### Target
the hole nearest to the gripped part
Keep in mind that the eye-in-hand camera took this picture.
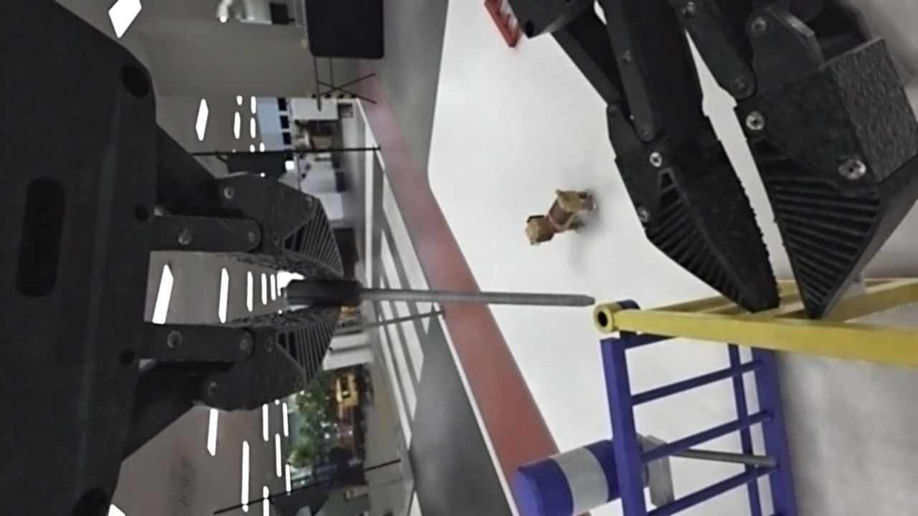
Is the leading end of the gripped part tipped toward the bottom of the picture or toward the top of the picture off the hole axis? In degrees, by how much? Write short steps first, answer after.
Leading end at (594, 301)
50 mm back along its center line: (487, 297)
If it were straight, that would be at (498, 318)
The difference has a component of 24.3 px toward the top of the picture
At about 2.24 px/mm, that's 24.3 / 2.24 = 10.8 mm
Its back end leans asin(10.8 / 50) = 12° that way, so its leading end points toward the bottom of the picture
Answer: Down, 12 deg

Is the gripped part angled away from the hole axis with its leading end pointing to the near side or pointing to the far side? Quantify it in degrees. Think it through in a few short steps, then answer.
If it were straight, the gripped part would be seen about 53° from end-on
It's seen about 74° from end-on
Its back end leans 74 - 53 = 21° to the far side, so its leading end points to the near side
Answer: Near side, 21 deg
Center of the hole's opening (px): (602, 319)
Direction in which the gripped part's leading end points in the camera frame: [1.00, 0.03, -0.04]
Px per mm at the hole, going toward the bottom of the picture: 2.2
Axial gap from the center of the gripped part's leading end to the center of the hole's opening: 3.2 mm
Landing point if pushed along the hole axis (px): (599, 300)
